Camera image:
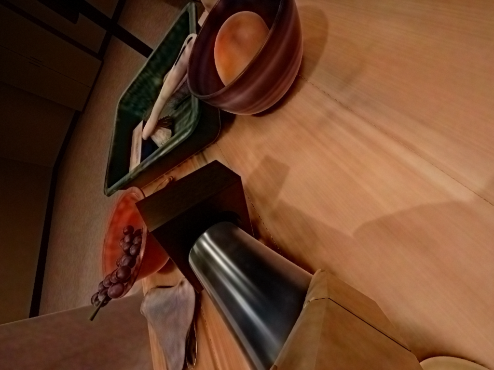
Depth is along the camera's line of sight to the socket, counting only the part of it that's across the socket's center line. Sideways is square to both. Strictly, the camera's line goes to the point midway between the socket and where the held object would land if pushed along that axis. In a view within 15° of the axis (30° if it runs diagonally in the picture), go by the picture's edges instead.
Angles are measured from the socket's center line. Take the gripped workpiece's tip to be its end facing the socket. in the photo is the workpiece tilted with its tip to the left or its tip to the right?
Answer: left
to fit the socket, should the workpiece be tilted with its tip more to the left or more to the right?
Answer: right
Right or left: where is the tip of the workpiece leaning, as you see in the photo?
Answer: left
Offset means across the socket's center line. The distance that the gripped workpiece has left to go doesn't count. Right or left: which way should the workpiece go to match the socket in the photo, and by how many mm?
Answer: Right, 7.7 mm
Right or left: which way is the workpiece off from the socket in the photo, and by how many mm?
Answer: Left, 7.7 mm
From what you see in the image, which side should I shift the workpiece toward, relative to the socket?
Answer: The right
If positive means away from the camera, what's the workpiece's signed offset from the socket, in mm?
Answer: -6.9 mm
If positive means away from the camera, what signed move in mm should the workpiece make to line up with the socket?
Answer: +6.9 mm
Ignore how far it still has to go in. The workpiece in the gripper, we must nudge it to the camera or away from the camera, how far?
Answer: Away from the camera, 6.9 mm.
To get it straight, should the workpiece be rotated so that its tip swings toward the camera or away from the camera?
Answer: Away from the camera
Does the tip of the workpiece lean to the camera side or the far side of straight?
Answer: It leans to the camera side, by 6°.
